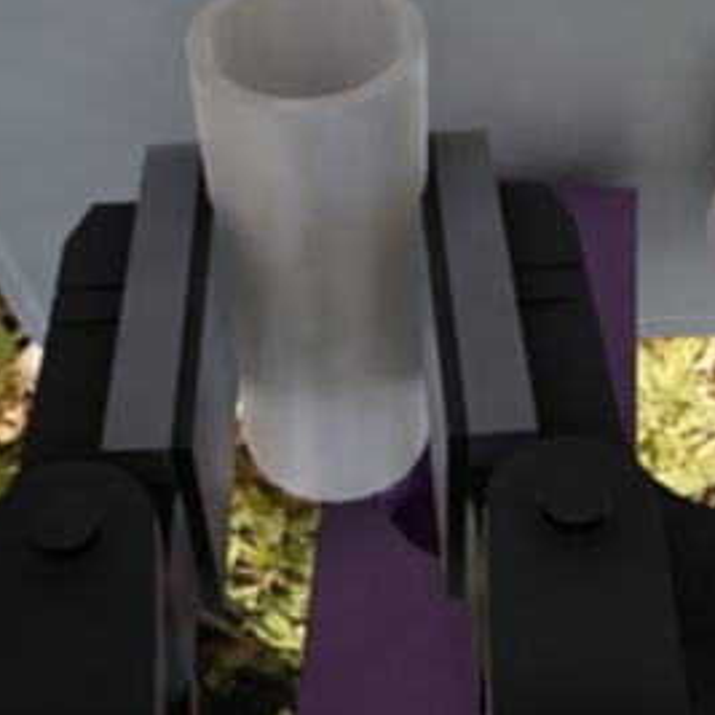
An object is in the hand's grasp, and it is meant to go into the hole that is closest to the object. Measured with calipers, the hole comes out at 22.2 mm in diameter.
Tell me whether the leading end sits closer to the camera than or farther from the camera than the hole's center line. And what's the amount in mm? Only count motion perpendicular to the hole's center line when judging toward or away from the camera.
Closer, 7 mm
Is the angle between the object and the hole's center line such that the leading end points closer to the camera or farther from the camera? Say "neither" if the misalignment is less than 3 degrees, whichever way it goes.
Closer
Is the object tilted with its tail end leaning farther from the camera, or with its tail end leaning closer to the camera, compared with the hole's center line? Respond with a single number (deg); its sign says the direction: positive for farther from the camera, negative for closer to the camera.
13
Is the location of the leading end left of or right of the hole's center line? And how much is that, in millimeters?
Left, 15 mm
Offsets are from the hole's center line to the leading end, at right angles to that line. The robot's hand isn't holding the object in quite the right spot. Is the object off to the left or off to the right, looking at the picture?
It's off to the left.
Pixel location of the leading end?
(337, 425)
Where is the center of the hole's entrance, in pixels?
(467, 476)
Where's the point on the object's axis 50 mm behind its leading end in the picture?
(305, 36)
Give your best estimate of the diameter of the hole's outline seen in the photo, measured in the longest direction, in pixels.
181 px
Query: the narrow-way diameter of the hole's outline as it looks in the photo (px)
167 px
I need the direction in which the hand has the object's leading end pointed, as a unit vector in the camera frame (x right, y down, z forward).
[0.03, 0.71, 0.71]
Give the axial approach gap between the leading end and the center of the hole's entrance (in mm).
28 mm
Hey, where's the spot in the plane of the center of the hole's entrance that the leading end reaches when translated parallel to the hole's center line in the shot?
(340, 521)
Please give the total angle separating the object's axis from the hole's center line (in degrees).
14 degrees
